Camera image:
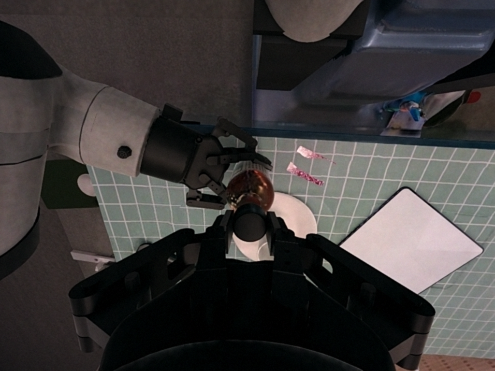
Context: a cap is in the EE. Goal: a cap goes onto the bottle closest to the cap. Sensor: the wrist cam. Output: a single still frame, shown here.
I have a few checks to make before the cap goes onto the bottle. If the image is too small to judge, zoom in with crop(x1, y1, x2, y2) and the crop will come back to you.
crop(190, 150, 290, 250)
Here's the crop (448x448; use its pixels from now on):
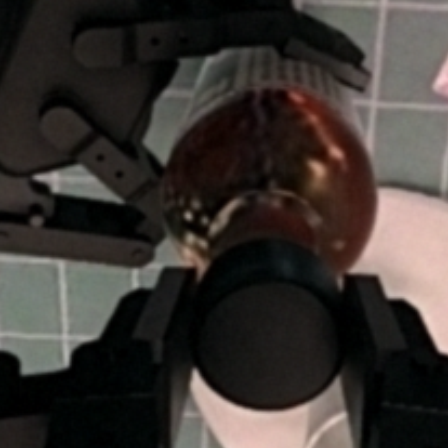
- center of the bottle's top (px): (267, 276)
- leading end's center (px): (268, 305)
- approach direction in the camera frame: [0.03, -0.36, 0.93]
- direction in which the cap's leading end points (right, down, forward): [0.02, -0.30, 0.95]
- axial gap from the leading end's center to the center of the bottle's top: 20.6 mm
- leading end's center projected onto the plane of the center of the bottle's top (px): (269, 258)
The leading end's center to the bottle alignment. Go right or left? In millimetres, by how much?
left, 0.5 mm
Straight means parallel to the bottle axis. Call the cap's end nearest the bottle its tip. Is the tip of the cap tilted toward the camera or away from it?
away
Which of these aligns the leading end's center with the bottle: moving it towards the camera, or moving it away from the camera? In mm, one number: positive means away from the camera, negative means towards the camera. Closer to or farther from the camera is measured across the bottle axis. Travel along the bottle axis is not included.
+4.9
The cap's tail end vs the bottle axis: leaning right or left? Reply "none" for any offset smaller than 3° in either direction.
none
